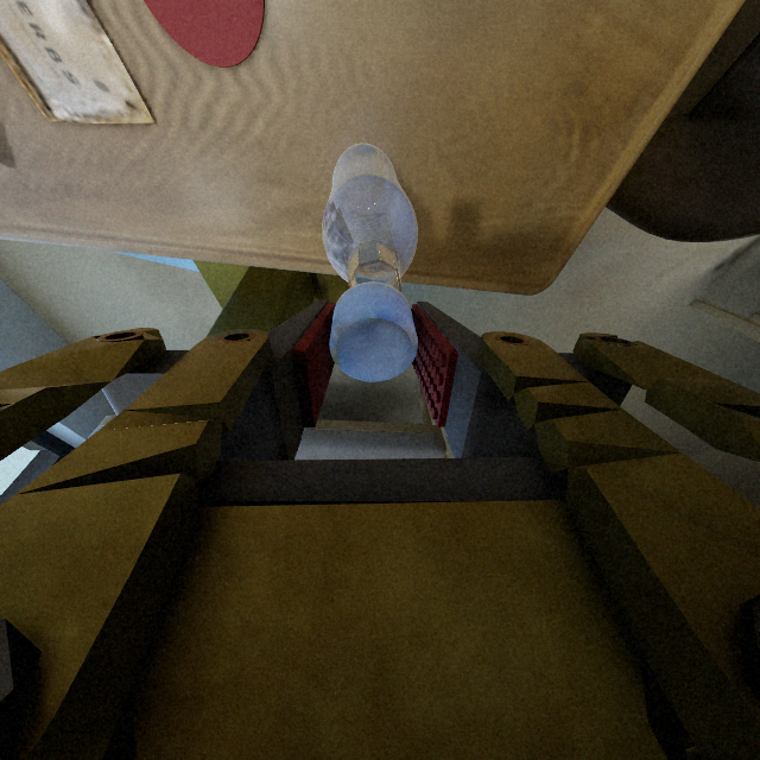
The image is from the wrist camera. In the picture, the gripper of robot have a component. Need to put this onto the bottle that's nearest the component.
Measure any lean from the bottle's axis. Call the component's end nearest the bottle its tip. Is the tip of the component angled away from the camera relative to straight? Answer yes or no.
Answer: yes
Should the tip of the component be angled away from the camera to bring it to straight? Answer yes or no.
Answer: no
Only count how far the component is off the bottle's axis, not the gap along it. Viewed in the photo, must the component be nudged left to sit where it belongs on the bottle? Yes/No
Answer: No
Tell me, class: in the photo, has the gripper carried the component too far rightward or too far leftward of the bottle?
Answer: It has carried it too far leftward.
